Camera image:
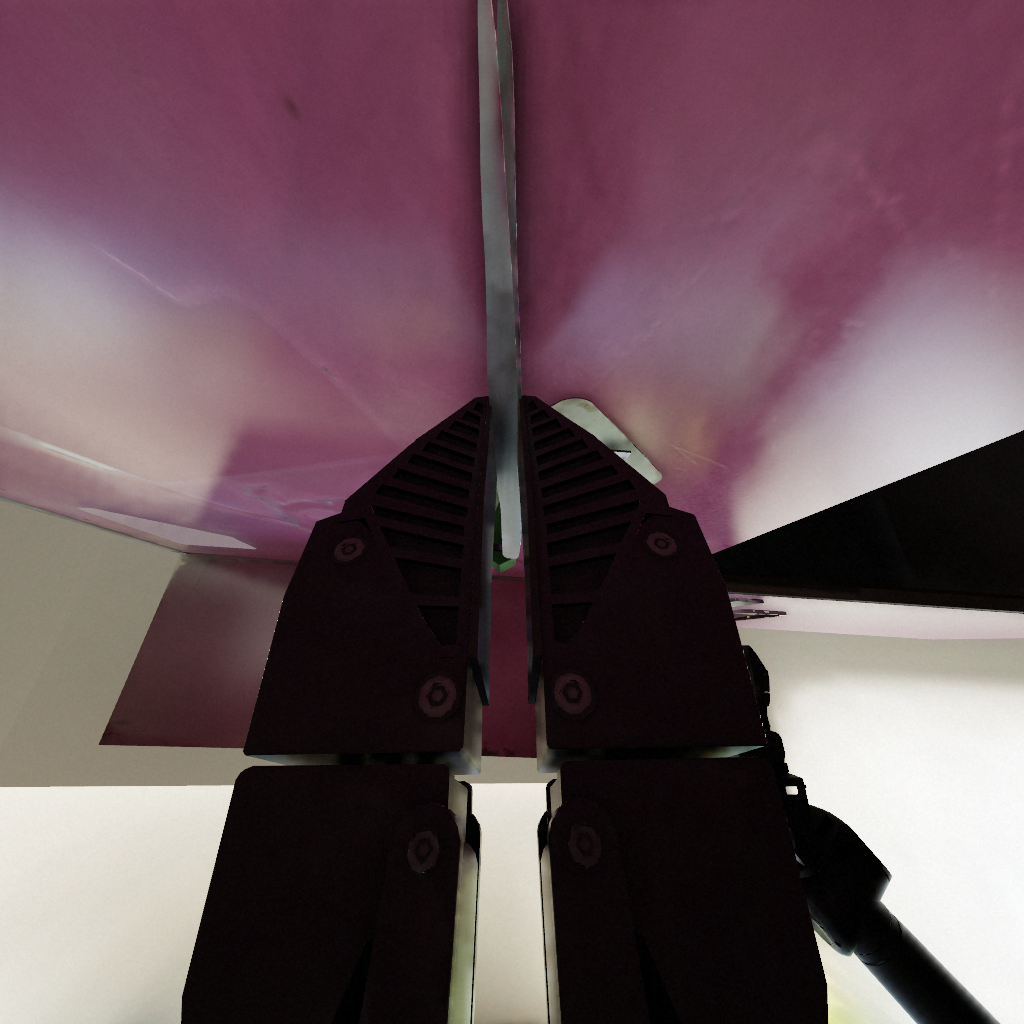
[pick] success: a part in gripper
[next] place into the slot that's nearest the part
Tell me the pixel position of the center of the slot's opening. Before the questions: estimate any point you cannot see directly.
(500, 547)
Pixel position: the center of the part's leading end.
(511, 556)
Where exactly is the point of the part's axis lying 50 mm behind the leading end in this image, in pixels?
(509, 479)
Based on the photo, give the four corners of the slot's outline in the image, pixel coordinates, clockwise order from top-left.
(491, 543), (510, 544), (509, 551), (490, 550)
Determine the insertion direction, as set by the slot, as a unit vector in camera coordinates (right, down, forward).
[0.01, 0.37, 0.93]
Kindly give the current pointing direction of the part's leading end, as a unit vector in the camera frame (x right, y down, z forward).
[0.01, 0.60, 0.80]
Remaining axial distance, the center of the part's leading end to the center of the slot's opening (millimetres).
10 mm
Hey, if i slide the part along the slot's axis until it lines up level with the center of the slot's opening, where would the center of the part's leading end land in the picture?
(511, 561)
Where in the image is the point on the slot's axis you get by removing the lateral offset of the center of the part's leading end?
(499, 541)
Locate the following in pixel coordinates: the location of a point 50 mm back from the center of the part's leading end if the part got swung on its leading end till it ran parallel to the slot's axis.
(509, 514)
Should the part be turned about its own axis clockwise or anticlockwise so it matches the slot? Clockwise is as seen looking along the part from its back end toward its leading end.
anticlockwise
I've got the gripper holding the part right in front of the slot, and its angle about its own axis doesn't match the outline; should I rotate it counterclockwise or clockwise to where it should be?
Rotate it 6° counterclockwise.
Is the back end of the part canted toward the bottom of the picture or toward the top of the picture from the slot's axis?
up
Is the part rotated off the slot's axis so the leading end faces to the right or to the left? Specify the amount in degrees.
0°
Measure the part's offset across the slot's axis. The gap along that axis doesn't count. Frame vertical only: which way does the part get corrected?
Toward the top
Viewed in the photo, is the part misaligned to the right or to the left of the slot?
Right
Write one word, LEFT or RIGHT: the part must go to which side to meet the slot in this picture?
LEFT
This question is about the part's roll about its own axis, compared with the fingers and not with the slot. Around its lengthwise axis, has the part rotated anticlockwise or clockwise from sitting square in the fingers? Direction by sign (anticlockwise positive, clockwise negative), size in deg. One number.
-9
